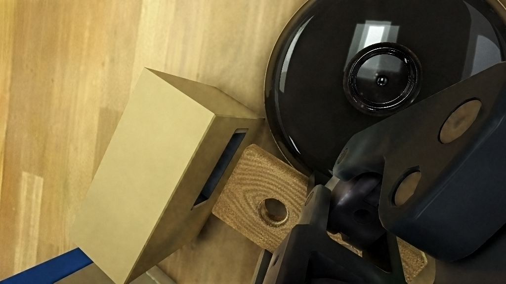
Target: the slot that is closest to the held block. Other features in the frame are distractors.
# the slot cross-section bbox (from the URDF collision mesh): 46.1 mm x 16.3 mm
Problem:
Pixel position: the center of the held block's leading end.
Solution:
(231, 177)

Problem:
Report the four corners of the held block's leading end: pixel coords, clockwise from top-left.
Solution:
(245, 146), (252, 142), (218, 204), (209, 212)

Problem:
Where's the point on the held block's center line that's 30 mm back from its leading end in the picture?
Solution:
(283, 211)

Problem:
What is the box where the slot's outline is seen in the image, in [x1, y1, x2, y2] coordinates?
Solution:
[193, 132, 246, 206]

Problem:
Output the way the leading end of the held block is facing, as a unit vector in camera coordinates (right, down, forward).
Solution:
[-0.84, -0.52, 0.17]

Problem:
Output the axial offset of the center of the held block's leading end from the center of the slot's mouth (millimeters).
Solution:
10.8 mm

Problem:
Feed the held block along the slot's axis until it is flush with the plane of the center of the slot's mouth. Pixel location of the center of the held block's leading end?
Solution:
(214, 165)

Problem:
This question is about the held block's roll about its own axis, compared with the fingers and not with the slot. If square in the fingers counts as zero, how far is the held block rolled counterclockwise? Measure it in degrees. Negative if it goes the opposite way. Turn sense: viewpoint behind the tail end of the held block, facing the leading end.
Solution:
4.8

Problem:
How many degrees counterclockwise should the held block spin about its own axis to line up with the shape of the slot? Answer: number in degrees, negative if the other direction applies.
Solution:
-6.0

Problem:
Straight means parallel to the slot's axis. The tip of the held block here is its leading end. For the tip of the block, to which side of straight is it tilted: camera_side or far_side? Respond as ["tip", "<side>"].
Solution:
["tip", "camera_side"]

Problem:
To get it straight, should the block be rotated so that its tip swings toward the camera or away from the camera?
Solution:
Away from the camera

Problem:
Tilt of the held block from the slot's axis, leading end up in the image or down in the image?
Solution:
Down

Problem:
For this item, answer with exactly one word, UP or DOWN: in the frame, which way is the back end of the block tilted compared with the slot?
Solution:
UP

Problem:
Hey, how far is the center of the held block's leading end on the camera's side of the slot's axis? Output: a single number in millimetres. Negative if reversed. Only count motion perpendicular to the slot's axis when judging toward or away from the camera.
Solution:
11.2

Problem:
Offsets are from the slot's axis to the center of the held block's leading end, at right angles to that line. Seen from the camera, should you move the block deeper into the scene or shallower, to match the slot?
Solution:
Deeper
